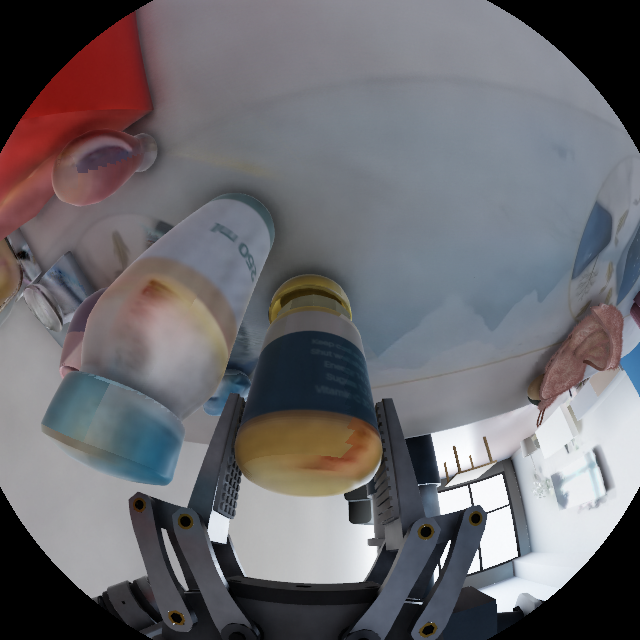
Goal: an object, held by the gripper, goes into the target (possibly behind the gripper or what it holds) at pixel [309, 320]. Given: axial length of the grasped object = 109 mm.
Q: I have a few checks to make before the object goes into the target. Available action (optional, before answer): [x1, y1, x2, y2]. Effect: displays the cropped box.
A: [190, 200, 480, 490]
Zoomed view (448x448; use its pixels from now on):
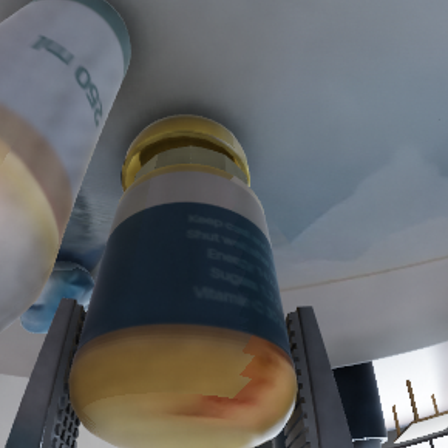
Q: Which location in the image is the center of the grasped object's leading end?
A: (190, 197)
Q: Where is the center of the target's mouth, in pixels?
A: (184, 186)
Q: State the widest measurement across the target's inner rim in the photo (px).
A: 118 px
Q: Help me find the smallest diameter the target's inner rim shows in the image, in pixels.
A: 89 px
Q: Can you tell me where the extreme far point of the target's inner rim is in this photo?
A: (182, 226)
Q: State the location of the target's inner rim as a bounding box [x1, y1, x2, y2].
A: [125, 137, 244, 226]
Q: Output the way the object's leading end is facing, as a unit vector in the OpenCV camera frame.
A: [0.01, -0.56, 0.83]
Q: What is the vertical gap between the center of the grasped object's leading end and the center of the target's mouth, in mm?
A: 8 mm
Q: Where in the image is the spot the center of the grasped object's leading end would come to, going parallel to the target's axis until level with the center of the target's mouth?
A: (191, 186)
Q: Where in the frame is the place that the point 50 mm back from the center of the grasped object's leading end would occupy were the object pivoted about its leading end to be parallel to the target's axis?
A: (186, 291)
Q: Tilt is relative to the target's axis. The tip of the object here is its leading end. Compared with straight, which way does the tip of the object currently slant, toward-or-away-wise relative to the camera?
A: Away from the camera
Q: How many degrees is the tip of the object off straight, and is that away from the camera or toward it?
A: 7°, away from the camera
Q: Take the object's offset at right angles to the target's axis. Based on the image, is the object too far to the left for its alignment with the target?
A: No
